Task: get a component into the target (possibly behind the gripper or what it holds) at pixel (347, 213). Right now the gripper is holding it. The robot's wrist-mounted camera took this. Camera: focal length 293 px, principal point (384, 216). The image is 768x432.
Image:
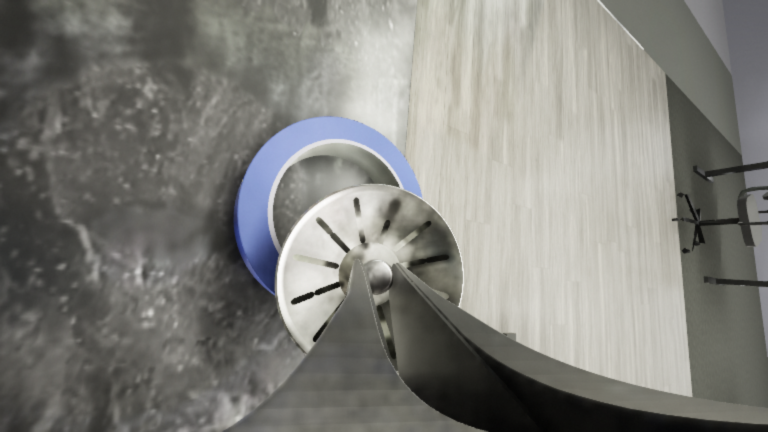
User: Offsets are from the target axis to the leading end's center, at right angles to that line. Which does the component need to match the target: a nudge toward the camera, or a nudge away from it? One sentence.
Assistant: It needs a nudge toward the camera.

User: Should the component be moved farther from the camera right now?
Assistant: No

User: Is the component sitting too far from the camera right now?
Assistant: Yes

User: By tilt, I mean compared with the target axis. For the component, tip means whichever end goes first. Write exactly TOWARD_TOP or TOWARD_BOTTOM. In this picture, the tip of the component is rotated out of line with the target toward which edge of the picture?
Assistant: TOWARD_TOP

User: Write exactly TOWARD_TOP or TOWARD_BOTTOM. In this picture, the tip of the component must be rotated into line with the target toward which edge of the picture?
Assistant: TOWARD_BOTTOM

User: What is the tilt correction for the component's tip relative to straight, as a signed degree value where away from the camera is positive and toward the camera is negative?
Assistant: -19°

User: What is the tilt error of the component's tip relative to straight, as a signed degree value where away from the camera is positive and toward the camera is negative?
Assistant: +19°

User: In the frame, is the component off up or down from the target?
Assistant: down

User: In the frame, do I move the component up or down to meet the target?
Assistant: up
